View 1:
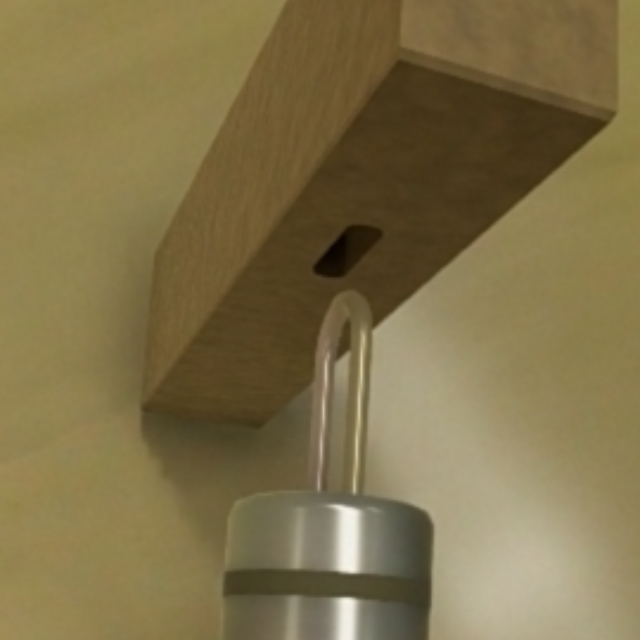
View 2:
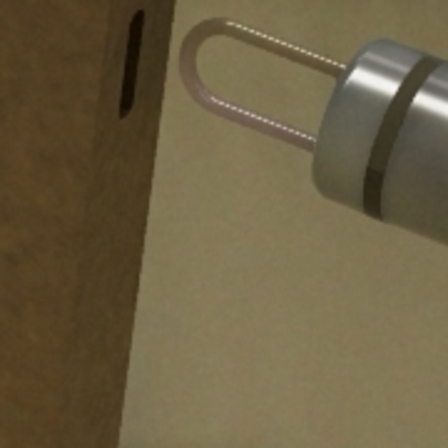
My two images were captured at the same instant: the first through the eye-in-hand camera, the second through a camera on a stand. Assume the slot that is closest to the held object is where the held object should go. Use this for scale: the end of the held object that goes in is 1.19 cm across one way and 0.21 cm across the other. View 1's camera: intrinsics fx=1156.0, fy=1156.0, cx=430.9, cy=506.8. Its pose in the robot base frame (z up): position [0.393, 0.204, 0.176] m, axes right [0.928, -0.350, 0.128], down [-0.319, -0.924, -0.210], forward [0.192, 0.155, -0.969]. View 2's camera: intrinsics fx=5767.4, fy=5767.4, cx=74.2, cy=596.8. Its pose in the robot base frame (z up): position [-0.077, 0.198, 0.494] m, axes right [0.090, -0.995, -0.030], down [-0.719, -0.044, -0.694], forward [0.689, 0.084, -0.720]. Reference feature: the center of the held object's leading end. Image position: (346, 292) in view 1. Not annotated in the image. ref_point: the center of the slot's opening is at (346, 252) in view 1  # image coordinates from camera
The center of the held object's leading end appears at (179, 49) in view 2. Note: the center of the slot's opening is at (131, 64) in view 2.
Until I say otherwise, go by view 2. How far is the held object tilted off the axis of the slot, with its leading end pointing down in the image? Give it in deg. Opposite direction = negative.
-3
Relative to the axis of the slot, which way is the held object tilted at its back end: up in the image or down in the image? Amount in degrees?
down, 3 deg
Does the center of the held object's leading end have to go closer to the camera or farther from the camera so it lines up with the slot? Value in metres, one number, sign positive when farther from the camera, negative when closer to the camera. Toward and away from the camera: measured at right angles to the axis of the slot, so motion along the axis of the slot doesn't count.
+0.0030
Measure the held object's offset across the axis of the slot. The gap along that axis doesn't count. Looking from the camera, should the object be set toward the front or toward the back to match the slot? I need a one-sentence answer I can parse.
It should be set toward the back.
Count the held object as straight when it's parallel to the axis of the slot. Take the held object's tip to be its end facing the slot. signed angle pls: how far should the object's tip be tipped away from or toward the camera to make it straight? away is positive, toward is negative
+3°
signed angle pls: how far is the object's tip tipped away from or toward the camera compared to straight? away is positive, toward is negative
-3°
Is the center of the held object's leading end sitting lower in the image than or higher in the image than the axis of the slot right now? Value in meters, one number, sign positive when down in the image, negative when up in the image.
-0.0032
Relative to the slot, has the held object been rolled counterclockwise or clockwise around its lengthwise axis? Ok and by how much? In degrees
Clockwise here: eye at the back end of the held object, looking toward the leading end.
clockwise, 1 deg
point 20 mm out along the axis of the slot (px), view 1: (335, 443)
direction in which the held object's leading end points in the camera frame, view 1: [0.05, -0.99, 0.14]
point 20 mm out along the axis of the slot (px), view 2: (290, 115)
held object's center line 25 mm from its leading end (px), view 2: (380, 128)
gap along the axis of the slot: 0.0062 m
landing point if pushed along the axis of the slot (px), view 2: (131, 33)
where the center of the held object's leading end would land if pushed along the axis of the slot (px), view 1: (349, 233)
